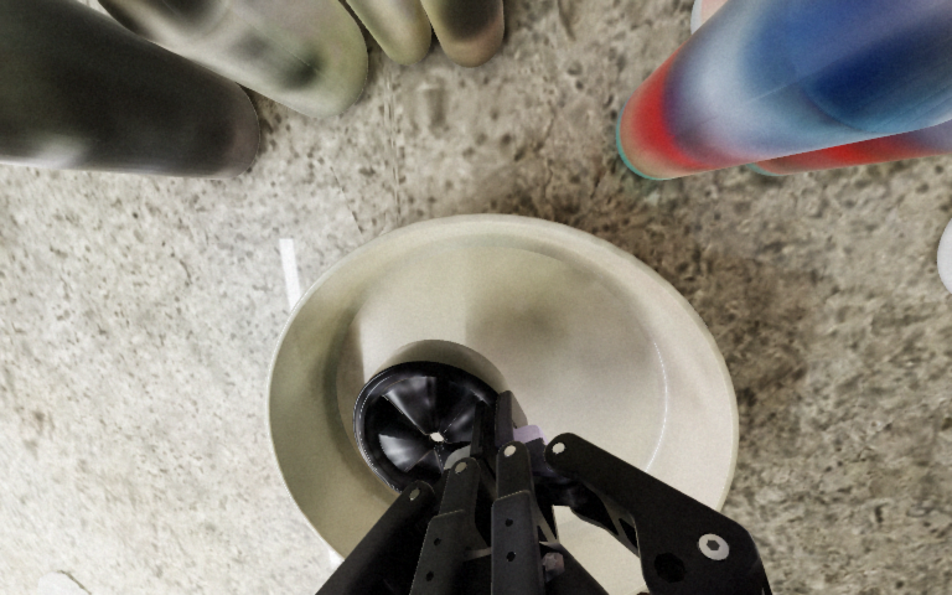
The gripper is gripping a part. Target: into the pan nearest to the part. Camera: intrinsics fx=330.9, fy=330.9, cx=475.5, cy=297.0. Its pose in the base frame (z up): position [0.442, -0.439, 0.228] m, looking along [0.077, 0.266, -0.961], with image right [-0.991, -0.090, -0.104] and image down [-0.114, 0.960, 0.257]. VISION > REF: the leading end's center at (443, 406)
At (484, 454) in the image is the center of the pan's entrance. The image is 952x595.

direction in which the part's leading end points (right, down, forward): [0.12, -0.28, 0.95]
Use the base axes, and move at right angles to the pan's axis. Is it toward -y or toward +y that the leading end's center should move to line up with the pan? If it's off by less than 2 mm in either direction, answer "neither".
+y
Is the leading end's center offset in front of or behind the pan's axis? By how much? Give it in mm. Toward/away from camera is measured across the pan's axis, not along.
in front, 27 mm
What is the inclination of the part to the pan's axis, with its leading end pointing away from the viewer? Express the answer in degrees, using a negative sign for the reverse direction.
-1.4
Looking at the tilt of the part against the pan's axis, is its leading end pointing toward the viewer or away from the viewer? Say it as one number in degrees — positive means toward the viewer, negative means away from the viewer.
1.4
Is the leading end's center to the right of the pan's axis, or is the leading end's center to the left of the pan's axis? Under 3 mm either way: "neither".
left
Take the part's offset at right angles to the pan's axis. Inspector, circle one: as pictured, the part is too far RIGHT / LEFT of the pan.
Left
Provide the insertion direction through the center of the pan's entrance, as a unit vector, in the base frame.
[0.00, 0.00, -1.00]
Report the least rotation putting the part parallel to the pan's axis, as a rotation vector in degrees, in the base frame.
[1, -1, 0]
